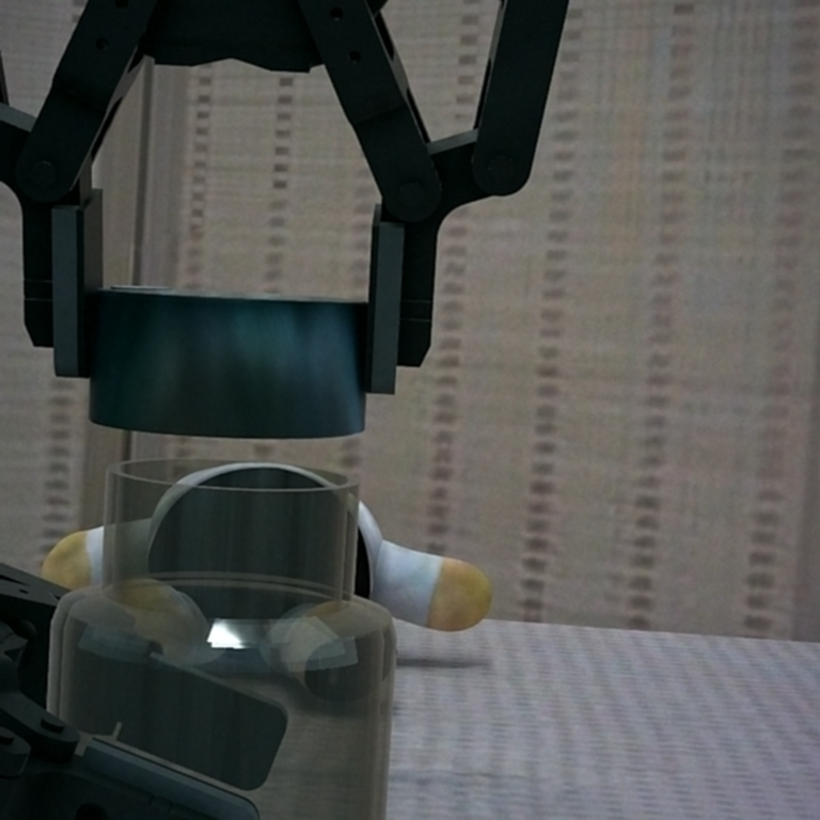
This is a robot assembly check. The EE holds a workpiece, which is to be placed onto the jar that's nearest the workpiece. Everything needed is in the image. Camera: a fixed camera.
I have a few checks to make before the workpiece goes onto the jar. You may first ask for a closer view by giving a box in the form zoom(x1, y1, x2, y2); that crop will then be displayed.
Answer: zoom(30, 160, 490, 620)
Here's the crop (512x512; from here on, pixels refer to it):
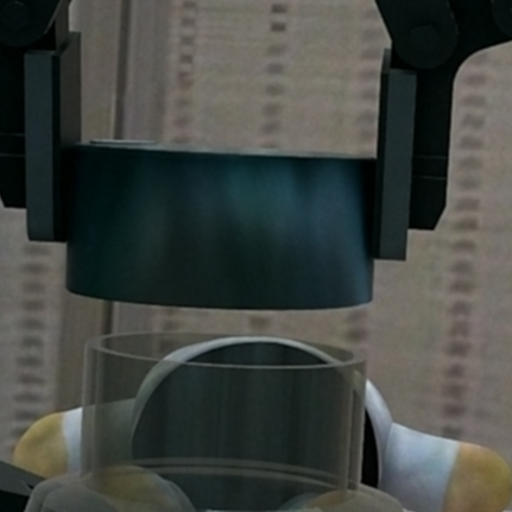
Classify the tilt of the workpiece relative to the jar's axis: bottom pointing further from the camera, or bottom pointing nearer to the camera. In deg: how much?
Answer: 0°
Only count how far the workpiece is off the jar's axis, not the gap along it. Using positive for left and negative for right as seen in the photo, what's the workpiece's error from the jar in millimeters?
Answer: +2.1 mm
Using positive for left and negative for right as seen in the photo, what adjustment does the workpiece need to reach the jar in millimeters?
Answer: -2.1 mm
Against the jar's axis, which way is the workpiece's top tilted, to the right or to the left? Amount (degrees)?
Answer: left, 1°
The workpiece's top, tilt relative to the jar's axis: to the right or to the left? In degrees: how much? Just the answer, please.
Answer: left, 1°
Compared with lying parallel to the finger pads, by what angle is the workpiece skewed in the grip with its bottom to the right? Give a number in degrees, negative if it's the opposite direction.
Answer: 0
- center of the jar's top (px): (227, 348)
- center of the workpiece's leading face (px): (220, 294)
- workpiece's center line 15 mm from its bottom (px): (223, 217)
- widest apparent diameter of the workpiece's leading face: 307 px
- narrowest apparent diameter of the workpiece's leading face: 29 px
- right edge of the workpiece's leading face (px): (372, 300)
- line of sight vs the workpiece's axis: 85°
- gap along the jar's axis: 10.7 mm
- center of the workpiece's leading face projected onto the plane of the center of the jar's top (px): (217, 348)
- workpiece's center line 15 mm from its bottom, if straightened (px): (224, 217)
